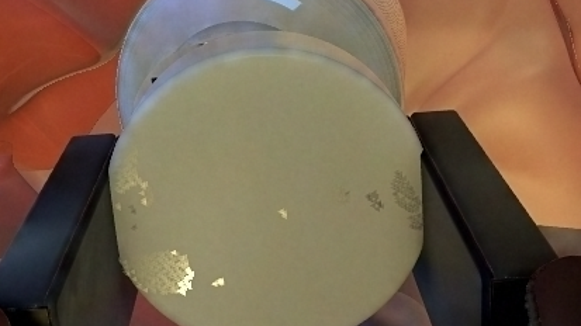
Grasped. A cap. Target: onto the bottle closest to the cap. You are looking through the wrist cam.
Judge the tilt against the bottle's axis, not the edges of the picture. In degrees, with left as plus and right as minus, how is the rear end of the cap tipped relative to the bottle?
-12°

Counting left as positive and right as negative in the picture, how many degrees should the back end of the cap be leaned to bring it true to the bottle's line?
12°

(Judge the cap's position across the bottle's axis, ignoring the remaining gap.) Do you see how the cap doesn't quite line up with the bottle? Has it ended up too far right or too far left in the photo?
It's ended up too far right.

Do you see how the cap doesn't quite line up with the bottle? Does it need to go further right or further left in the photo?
It needs to go further left.
